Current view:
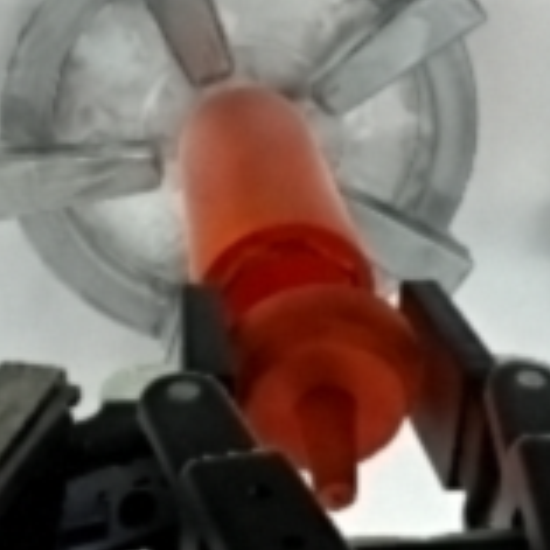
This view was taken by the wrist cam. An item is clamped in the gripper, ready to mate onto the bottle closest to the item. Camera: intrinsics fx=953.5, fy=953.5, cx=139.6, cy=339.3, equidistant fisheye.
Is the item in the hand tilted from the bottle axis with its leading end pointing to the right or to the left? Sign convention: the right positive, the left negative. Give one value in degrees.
3
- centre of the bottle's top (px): (289,315)
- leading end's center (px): (317,367)
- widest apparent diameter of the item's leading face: 204 px
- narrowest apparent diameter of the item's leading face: 160 px
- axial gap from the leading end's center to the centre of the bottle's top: 18.1 mm
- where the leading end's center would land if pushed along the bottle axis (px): (300,313)
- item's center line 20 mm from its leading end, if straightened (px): (338,439)
